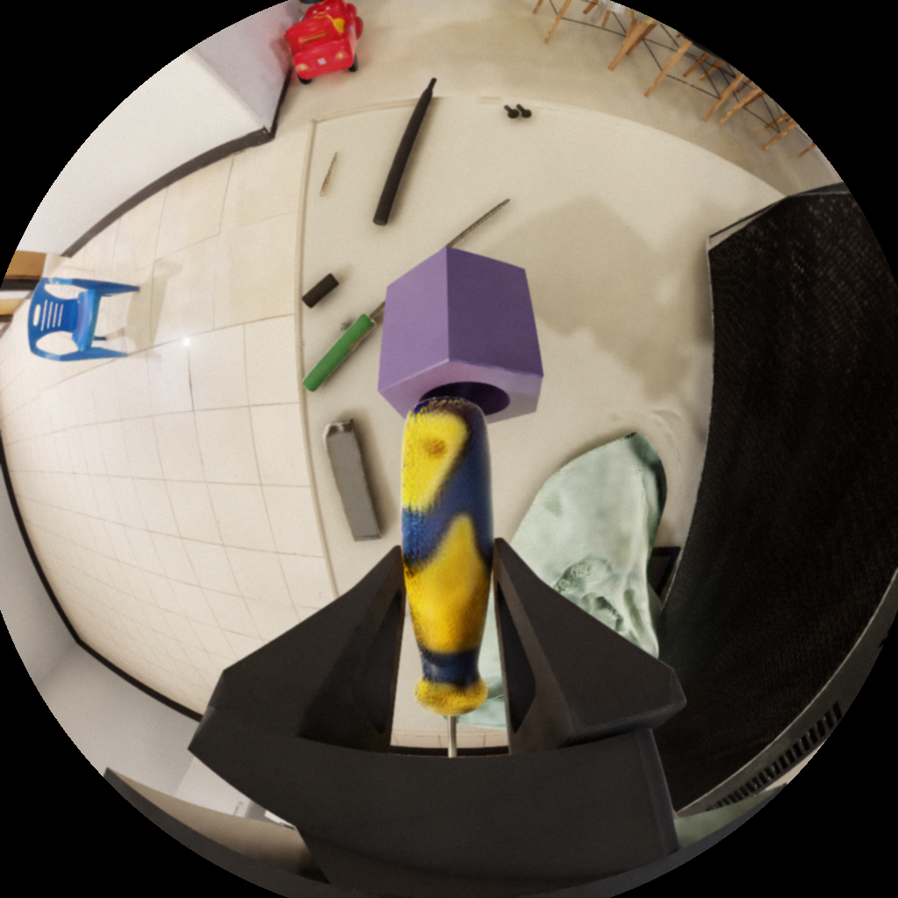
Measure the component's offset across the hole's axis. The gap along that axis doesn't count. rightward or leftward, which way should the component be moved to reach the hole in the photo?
rightward

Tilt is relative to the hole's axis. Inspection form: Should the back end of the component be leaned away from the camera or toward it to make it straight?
The back end should be leaned 4.2° toward the camera.

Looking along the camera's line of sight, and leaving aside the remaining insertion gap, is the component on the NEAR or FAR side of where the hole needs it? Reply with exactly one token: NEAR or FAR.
NEAR
